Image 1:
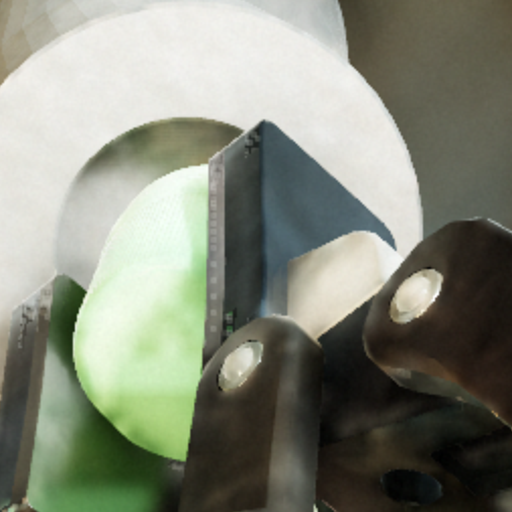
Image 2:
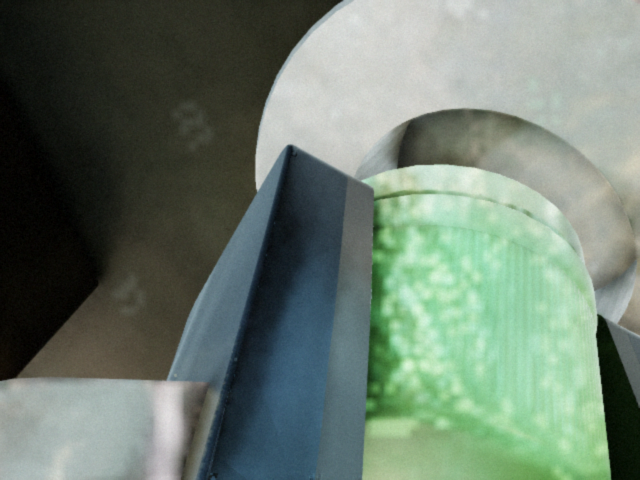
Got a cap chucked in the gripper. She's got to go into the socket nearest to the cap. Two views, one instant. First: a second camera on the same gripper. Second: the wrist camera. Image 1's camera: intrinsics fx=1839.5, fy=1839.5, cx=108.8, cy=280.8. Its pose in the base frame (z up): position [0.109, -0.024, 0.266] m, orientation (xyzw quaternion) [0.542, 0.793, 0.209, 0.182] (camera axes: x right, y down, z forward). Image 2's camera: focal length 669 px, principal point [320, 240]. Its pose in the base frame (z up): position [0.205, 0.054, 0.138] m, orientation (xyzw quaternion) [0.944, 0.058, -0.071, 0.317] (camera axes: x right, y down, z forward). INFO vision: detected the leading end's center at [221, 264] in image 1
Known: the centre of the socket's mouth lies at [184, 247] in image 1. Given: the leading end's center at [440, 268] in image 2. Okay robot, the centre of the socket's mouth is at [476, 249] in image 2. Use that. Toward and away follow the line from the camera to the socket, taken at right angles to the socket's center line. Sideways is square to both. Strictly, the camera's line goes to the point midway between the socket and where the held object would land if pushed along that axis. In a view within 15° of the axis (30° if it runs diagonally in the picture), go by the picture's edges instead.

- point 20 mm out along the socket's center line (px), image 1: [207, 286]
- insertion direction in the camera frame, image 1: [-0.08, -0.23, 0.97]
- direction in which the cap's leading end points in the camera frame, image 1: [0.20, -0.47, 0.86]
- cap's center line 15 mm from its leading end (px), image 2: [428, 408]
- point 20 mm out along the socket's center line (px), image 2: [396, 366]
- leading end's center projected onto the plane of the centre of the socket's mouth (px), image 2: [473, 222]
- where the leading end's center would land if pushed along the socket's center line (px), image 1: [210, 247]
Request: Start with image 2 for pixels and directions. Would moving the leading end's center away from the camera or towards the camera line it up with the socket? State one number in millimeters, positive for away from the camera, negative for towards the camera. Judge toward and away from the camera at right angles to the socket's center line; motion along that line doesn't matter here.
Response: 3
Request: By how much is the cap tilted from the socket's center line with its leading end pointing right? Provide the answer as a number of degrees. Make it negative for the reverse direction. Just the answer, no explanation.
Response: -22
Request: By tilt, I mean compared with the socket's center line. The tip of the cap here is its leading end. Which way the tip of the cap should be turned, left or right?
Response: It should be turned to the right.
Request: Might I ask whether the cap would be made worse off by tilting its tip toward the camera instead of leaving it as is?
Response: Yes
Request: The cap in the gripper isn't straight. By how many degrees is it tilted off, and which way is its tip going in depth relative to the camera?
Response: 4°, tip toward the camera
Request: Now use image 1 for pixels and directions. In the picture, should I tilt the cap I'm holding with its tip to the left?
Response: Yes
